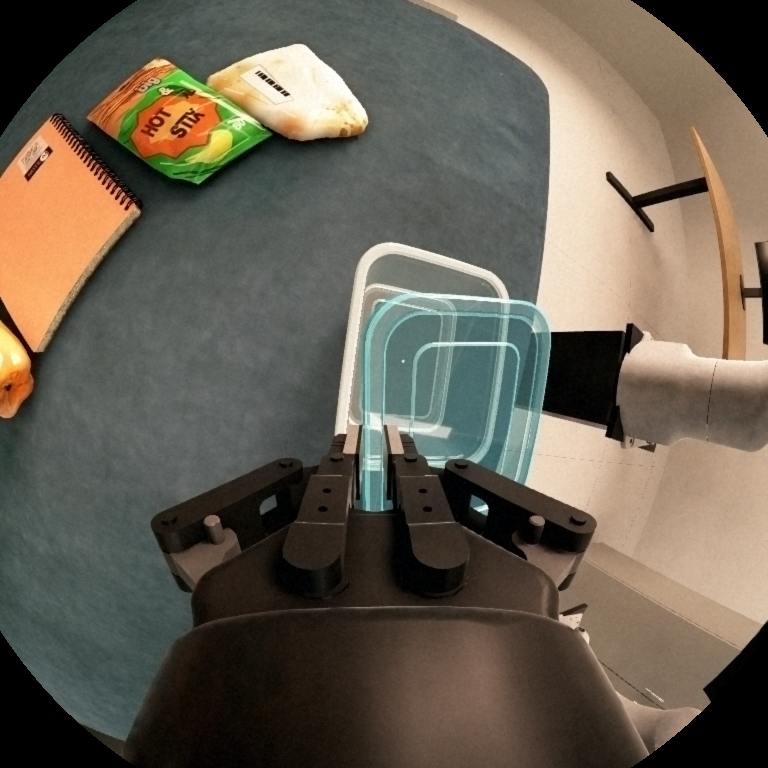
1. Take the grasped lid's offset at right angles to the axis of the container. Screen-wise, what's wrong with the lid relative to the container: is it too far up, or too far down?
It's too far down on the screen.

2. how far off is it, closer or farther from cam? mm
farther, 13 mm

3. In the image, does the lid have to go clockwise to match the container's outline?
Yes.

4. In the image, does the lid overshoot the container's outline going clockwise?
No.

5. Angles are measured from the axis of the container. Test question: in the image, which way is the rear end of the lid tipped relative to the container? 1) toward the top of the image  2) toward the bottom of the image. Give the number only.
2

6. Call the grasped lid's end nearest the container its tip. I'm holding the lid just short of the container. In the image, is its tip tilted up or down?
Up

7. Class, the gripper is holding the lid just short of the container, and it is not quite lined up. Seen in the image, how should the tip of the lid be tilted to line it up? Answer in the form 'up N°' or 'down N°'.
down 9°
